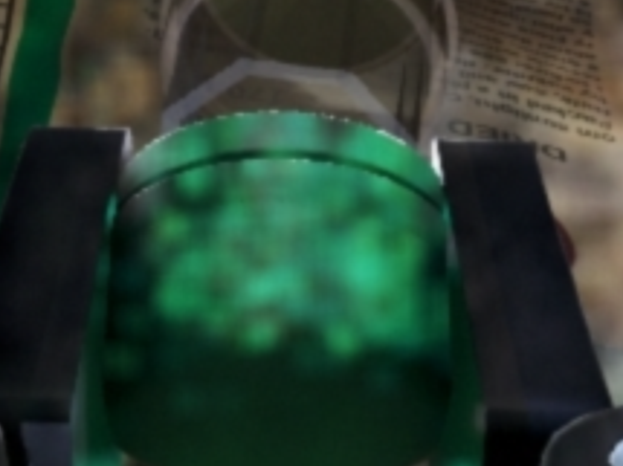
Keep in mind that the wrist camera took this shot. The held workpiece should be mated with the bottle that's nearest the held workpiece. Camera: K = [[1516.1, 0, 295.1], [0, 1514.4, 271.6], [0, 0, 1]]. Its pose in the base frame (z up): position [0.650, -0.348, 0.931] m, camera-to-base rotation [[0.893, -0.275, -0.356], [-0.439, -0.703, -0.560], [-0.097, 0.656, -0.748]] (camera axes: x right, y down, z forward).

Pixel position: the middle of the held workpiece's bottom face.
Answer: (280, 212)
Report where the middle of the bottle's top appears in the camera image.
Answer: (285, 171)
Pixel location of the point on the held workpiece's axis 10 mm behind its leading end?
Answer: (278, 330)
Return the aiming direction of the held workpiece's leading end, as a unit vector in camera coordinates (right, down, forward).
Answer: [0.01, -0.85, 0.52]
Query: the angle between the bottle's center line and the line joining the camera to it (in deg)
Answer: 38
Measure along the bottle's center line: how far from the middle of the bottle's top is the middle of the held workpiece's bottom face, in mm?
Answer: 5.1 mm
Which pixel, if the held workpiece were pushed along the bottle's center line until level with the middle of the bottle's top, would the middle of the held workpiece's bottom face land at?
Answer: (287, 171)
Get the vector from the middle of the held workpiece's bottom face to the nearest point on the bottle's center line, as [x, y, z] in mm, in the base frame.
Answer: [-0.1, 0.1, 0.0]
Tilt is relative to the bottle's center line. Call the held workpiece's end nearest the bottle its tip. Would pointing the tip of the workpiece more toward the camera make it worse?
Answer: Yes
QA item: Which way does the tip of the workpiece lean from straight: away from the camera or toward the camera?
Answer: The tip leans 17° toward the camera.
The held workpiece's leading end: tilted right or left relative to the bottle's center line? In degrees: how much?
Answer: 7° left
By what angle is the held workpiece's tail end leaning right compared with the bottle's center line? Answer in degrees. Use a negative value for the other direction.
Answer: +7
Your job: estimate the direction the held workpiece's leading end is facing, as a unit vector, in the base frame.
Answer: [0.06, 0.31, -0.95]
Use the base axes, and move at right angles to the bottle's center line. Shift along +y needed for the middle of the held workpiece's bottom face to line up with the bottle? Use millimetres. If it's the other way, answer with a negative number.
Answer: +0.1
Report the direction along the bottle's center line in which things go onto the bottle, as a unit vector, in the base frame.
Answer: [0.00, 0.00, -1.00]
